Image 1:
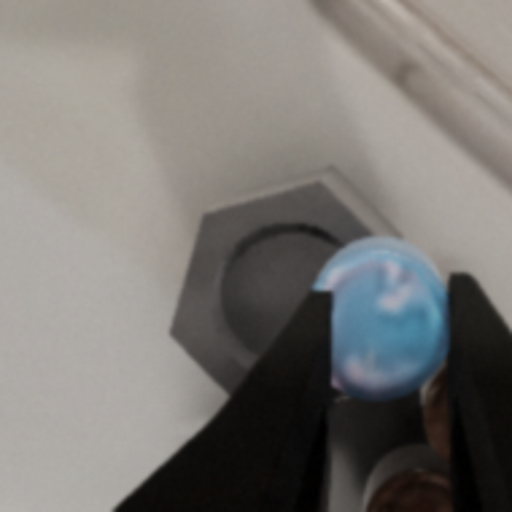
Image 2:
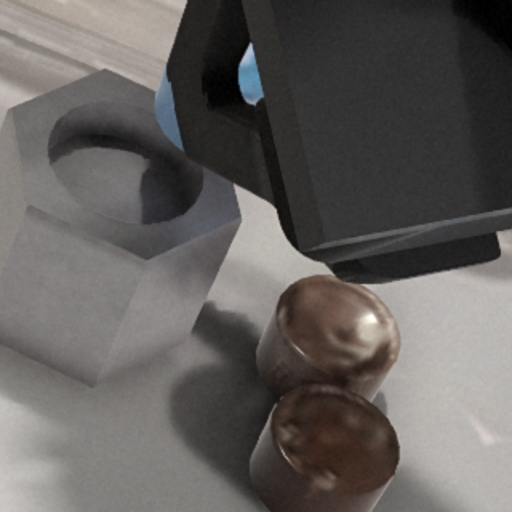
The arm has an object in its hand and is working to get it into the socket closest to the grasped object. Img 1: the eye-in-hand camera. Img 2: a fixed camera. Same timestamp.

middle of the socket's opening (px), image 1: (288, 300)
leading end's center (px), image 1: (379, 302)
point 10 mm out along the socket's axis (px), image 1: (279, 318)
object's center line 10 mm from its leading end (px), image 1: (378, 321)
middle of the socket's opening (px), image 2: (126, 161)
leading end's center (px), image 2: (217, 120)
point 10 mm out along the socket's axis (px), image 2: (145, 114)
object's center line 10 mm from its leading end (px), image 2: (236, 72)
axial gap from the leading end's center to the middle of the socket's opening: 5.0 mm
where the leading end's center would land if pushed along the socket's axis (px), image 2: (206, 144)
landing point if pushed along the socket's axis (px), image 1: (380, 294)
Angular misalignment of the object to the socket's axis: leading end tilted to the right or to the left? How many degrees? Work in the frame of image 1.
right, 0.8°
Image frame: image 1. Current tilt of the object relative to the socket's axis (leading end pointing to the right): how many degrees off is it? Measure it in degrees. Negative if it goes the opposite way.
+0.8
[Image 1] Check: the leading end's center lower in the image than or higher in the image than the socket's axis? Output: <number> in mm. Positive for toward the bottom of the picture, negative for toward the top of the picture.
-0.9
